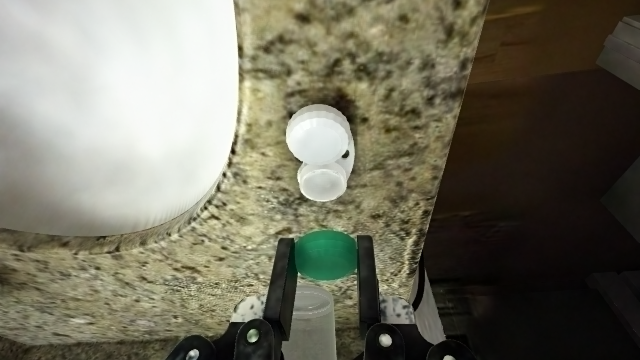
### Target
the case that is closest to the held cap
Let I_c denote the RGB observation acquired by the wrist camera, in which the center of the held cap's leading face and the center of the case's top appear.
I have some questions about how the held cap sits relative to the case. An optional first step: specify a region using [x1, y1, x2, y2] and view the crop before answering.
[230, 130, 410, 310]
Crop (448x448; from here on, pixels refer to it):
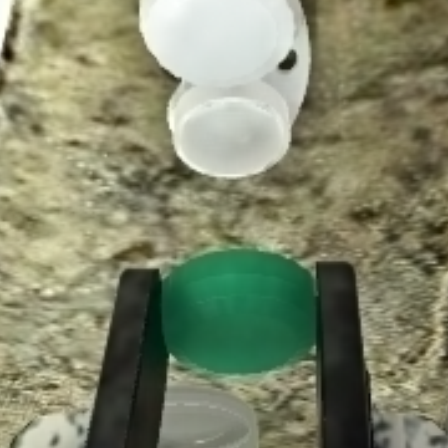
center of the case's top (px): (231, 140)
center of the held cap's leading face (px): (238, 297)
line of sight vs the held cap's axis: 56 deg
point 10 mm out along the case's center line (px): (233, 174)
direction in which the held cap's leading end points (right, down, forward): [-0.01, -0.68, 0.74]
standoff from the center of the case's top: 37.7 mm
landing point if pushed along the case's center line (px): (233, 154)
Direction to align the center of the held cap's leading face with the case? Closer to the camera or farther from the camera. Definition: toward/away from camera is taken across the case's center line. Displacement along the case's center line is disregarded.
closer
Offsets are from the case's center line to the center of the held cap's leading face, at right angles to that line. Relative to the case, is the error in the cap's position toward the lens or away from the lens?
Away from the lens
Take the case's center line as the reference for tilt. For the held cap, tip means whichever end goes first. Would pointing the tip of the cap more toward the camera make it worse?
No
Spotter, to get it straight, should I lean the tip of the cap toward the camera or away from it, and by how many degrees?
Toward the camera, 3°
